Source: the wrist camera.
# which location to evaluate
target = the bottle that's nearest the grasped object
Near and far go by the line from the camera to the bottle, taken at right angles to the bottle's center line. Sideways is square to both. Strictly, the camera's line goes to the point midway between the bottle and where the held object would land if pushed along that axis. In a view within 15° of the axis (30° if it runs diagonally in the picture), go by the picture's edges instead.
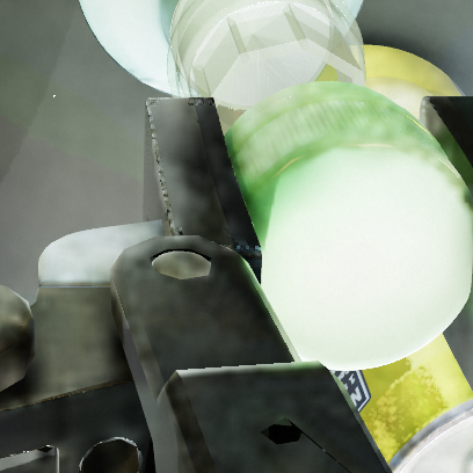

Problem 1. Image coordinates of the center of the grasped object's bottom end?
(320, 191)
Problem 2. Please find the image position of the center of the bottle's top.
(288, 119)
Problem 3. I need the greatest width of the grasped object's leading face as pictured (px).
234
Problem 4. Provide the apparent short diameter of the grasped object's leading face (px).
215
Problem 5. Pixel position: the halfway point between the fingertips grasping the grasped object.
(312, 180)
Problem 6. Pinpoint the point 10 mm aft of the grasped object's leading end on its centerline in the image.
(340, 227)
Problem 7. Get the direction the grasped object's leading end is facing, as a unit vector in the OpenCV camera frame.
[-0.03, -0.27, 0.96]
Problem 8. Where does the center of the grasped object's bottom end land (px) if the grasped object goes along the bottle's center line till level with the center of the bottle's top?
(289, 118)
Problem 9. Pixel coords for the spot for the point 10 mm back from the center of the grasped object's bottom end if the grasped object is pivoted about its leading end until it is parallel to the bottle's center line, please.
(338, 233)
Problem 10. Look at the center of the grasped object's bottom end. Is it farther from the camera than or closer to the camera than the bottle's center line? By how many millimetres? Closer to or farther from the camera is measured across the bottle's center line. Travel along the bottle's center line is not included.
0 mm
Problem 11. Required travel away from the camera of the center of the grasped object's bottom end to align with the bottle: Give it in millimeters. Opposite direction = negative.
0
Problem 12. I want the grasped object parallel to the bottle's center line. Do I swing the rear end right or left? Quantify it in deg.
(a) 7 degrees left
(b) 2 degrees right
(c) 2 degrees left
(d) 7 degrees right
c
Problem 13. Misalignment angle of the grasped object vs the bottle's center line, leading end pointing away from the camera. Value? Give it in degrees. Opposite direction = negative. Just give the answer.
3
